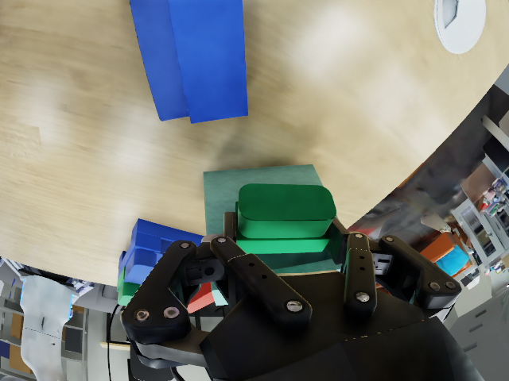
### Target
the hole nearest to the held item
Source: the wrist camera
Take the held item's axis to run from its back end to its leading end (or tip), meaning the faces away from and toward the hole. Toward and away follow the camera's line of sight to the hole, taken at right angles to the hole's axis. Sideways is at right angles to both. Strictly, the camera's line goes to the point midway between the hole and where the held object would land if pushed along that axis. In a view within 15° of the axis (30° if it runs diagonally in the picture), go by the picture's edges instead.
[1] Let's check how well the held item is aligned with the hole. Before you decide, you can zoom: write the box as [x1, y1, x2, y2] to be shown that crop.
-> [180, 120, 410, 350]
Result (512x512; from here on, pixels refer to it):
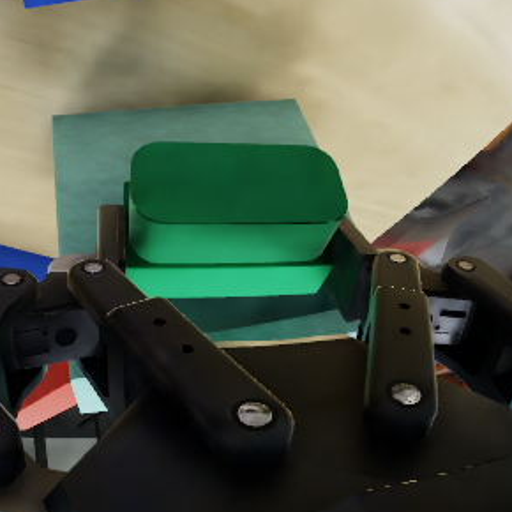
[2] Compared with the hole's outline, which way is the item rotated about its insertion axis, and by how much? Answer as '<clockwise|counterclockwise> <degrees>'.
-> clockwise 8
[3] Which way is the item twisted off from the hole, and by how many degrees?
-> Clockwise, 8°
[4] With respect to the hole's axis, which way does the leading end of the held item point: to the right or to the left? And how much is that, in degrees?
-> left, 1°
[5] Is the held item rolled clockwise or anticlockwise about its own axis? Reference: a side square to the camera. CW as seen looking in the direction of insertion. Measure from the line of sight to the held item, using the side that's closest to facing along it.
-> anticlockwise
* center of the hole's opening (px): x=256, y=278
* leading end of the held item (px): x=218, y=254
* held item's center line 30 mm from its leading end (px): x=235, y=201
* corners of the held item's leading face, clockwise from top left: x=122, y=214, x=300, y=215, x=317, y=293, x=122, y=297
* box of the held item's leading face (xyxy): [122, 214, 317, 297]
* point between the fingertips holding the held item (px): x=220, y=229
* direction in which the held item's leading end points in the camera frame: [-0.08, 0.65, 0.75]
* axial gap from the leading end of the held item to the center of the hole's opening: 0.0102 m
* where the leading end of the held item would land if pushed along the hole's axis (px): x=214, y=269
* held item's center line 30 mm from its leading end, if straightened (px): x=234, y=200
